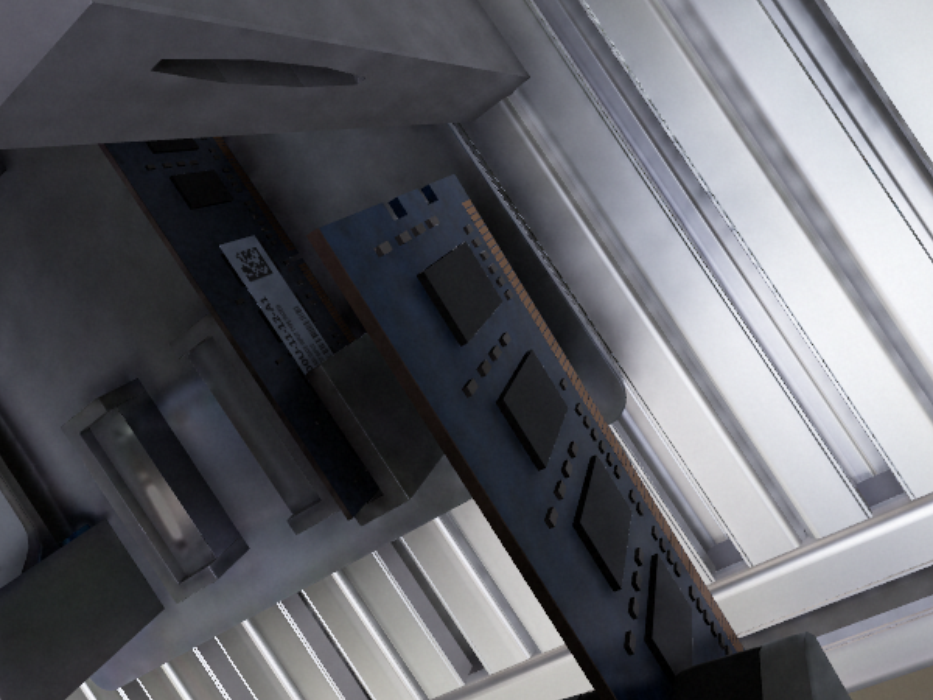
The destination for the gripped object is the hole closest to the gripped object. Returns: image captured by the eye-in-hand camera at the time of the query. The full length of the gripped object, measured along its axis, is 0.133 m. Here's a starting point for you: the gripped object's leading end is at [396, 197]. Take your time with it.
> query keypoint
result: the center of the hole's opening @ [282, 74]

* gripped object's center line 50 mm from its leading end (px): [632, 576]
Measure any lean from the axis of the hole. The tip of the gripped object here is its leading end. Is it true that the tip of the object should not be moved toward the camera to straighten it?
Yes
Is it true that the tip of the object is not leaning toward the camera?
No
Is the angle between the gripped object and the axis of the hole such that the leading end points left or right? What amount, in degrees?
right, 2°
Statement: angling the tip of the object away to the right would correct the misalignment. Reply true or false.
false
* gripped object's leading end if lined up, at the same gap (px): [375, 211]
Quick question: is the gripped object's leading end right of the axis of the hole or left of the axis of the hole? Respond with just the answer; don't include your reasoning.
right
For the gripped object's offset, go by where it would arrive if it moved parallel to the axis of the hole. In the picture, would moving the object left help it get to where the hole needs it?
Yes
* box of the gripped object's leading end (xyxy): [305, 173, 454, 235]
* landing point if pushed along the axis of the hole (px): [304, 61]
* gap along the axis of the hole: 18 mm
